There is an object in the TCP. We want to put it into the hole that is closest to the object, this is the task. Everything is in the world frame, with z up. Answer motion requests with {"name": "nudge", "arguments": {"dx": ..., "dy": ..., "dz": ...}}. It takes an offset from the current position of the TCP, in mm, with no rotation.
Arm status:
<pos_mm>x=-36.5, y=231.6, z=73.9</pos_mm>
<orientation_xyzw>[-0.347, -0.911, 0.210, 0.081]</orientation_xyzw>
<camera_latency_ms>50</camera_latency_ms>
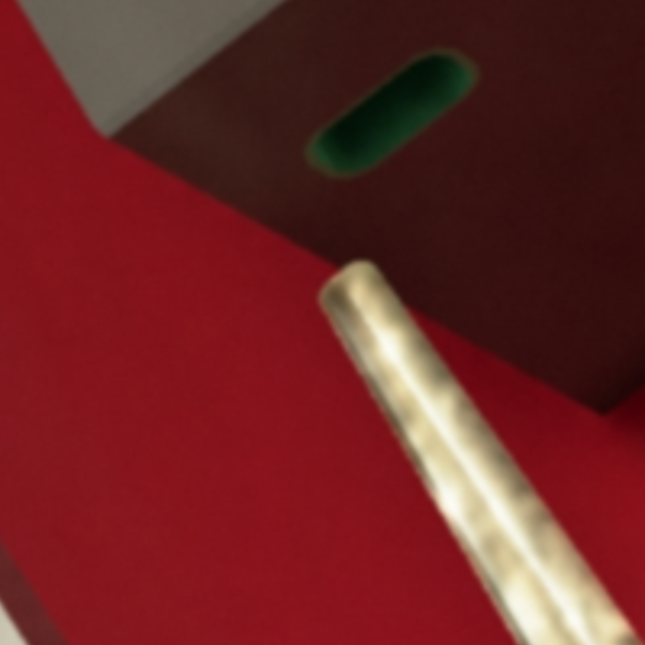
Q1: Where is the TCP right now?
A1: x=-36.5, y=231.6, z=73.9
